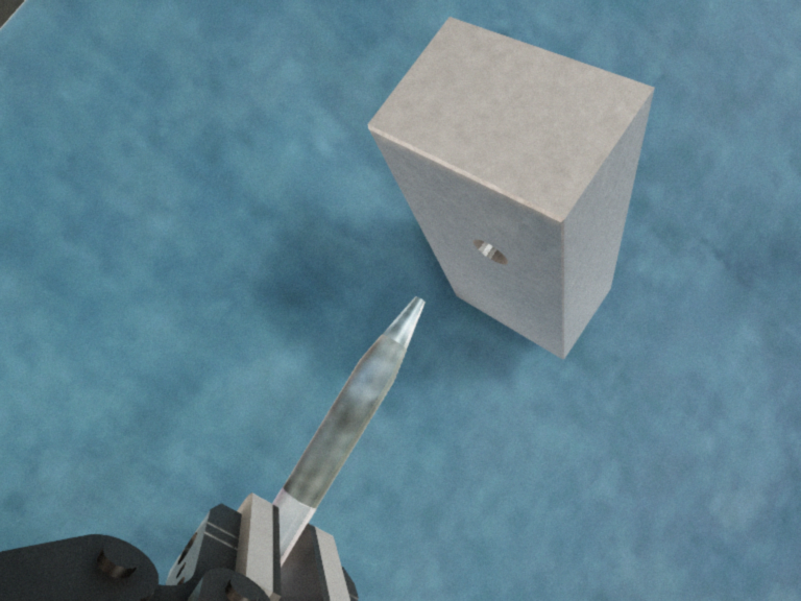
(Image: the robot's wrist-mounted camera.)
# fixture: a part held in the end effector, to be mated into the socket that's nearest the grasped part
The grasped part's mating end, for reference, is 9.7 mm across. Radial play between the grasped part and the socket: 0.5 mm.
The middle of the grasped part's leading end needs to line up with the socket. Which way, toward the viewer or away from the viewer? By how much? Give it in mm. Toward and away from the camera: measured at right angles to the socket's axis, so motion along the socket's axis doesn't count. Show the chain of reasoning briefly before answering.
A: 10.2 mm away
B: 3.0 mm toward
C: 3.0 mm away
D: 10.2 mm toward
Leading end at (420, 299), socket at (490, 252)
Gap along the axis ≈ 21.1 mm
Pushed straight in, it lands at (467, 232)
Its miss has a component of 3.4 px toward the viewer
Scale that way ≈ 1.14 px/mm
Offset = 3.4 / 1.14 = 3.0 mm
Answer: C

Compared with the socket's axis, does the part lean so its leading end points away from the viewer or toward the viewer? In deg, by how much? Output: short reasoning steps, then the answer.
If it were straight, the part would be seen about 82° from end-on
It's seen about 78° from end-on
Its rear end leans 82 - 78 = 4° toward the viewer, so its leading end points away from the viewer
Answer: away, 4 degrees

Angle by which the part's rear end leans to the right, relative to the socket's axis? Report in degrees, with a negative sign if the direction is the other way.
4

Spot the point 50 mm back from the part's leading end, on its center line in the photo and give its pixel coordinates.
(310, 480)

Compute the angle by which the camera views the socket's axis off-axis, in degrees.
74 degrees

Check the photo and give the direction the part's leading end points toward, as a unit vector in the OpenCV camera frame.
[0.51, -0.84, 0.19]

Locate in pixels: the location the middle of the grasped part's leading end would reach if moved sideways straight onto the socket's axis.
(444, 318)

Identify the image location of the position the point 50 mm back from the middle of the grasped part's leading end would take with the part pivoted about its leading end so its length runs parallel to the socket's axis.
(299, 470)
